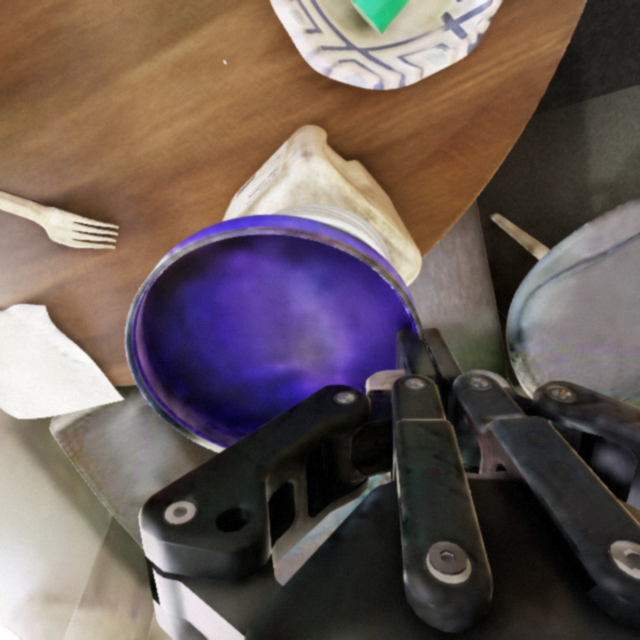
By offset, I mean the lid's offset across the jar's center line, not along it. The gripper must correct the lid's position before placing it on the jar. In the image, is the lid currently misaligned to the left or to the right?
To the left
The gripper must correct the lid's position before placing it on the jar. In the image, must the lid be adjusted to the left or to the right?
To the right
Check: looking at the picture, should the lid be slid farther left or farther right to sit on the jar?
Farther right
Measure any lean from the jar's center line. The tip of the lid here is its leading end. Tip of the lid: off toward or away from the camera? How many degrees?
Toward, 5.0°
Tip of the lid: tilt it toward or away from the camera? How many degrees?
Away, 5.0°
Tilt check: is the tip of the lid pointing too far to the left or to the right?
right
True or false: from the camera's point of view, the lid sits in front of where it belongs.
True
